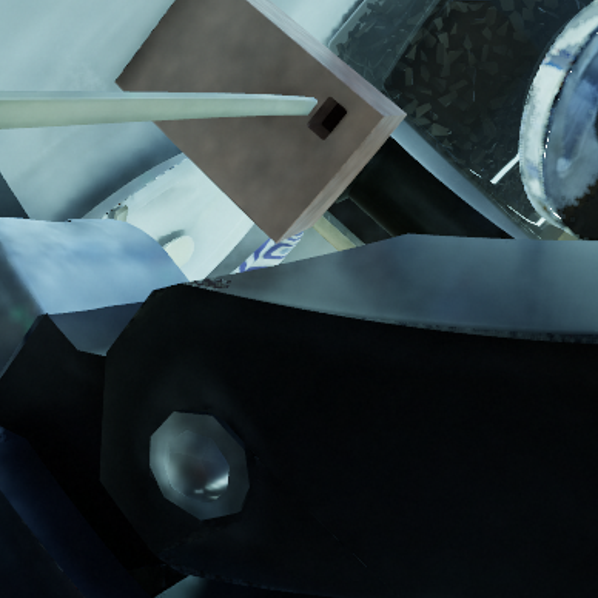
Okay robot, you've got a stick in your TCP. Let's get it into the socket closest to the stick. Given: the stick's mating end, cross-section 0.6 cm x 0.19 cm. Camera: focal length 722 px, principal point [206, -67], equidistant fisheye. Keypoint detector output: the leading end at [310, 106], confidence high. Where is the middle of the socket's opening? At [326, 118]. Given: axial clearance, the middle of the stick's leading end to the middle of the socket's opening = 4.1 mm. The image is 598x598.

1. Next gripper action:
Roll the stick 2 degrees clockwise, as seen from its back end. Shift the stick 4 mm toward the bottom of the picture and 4 mm nearer to the camera. Then push it straight in.
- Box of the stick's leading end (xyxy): [303, 97, 318, 115]
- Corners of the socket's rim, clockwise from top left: [329, 95], [348, 111], [323, 141], [305, 125]
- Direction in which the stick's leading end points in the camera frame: [0.44, 0.19, 0.88]
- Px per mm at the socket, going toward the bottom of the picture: 3.4
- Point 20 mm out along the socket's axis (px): [305, 119]
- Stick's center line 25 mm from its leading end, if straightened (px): [280, 106]
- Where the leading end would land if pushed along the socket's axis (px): [315, 106]
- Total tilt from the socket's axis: 2 degrees
